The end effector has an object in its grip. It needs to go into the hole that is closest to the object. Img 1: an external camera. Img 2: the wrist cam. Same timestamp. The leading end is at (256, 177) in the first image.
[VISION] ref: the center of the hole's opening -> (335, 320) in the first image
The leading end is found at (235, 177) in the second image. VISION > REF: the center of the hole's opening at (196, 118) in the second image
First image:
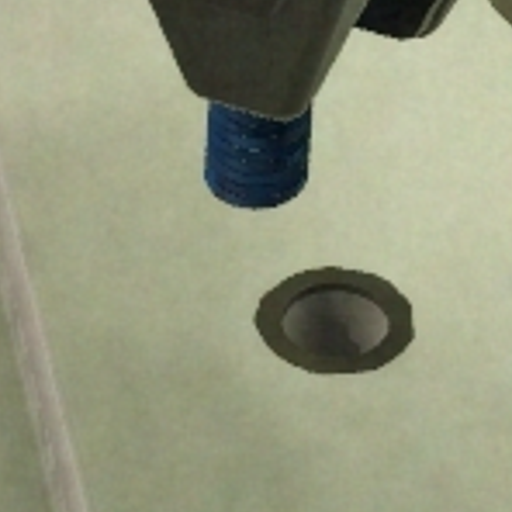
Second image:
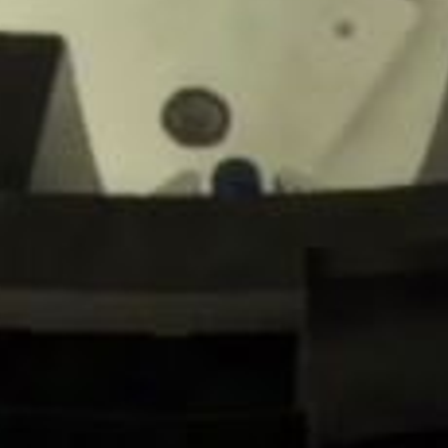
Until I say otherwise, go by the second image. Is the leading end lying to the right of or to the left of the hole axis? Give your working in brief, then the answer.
Leading end at (235, 177), hole at (196, 118)
Gap along the axis ≈ 17.7 mm
Pushed straight in, it lands at (231, 133)
Its miss has a component of 34.8 px to the right
Scale that way ≈ 5.53 px/mm
Offset = 34.8 / 5.53 = 6.3 mm
Answer: right
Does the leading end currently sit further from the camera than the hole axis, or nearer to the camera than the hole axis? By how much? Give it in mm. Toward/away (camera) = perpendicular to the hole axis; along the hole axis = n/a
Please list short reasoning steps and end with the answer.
The second image: leading end at (235, 177), hole at (196, 118)
The first image: leading end at (256, 177), hole at (335, 320)
Let g be the gap along the axis, d the offset away from the second image's camera, and s the offset to the right in the second image
s ≈ 6.3 mm
In the second image it looks 10.3 mm out along the axis: 0.42 g + 0.91 d - 0.03 s = 10.3
In the first image it looks 11.1 mm out along the axis: 0.72 g + 0.47 d - 0.51 s = 11.1
Solving: g = 17.7 mm, d = 3.4 mm
Answer: further, 3.4 mm
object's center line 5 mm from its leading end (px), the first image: (258, 132)
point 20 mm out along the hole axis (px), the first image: (342, 140)
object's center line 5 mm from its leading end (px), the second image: (236, 190)
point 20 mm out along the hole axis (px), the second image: (197, 167)
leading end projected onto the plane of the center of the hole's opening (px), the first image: (252, 336)
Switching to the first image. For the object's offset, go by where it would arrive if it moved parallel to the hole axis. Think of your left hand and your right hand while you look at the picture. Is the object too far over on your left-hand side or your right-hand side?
It's too far over on the left-hand side.
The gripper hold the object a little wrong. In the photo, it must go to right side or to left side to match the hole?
Right side
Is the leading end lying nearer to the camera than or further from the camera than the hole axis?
nearer
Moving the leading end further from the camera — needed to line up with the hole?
yes
